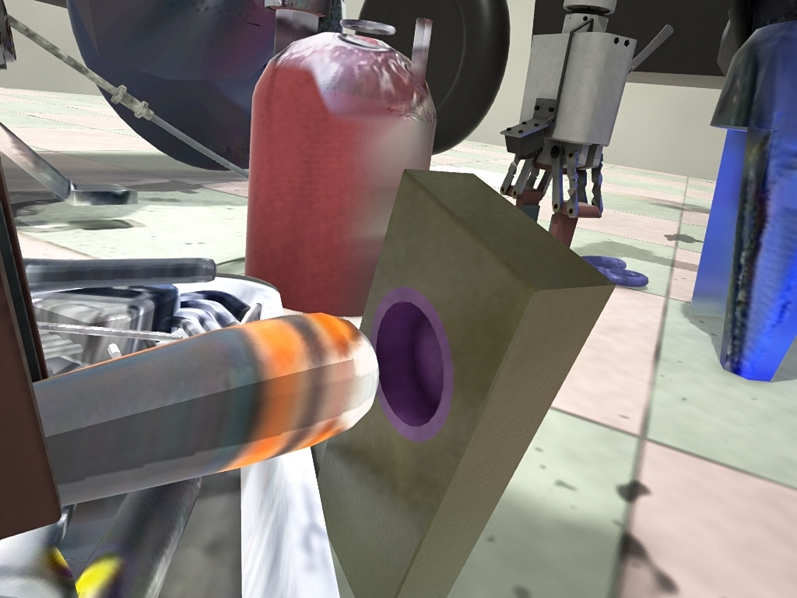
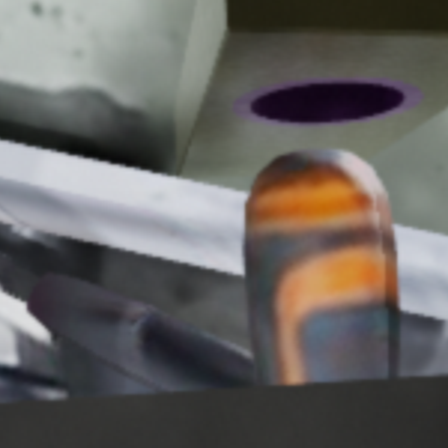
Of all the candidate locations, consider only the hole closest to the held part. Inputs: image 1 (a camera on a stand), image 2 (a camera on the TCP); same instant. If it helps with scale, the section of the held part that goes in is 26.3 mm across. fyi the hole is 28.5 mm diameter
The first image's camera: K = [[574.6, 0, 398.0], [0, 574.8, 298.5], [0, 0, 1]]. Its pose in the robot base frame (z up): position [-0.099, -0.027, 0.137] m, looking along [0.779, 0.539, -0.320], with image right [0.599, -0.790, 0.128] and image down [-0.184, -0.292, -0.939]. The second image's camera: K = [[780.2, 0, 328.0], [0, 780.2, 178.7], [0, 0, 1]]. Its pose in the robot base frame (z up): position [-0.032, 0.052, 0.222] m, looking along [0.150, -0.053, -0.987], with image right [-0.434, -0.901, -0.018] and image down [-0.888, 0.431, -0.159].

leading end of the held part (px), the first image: (368, 361)
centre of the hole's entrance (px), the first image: (406, 363)
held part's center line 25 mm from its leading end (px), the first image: (260, 389)
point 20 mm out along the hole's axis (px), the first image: (326, 374)
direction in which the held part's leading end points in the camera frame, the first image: [0.86, -0.17, 0.48]
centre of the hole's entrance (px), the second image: (327, 104)
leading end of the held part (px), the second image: (313, 149)
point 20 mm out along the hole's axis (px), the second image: (334, 211)
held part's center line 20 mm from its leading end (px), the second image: (320, 259)
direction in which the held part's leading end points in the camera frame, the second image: [-0.06, -1.00, 0.04]
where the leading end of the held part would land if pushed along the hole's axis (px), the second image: (310, 105)
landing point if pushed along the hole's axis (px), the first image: (399, 357)
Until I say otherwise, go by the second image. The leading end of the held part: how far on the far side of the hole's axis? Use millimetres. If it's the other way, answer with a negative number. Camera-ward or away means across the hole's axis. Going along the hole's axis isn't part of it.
0
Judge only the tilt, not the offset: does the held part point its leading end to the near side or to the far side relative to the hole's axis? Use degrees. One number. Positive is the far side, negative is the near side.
-7
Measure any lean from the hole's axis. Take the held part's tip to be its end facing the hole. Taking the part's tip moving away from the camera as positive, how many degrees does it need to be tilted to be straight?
7°
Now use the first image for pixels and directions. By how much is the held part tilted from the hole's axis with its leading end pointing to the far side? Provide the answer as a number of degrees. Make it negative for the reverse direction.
-3
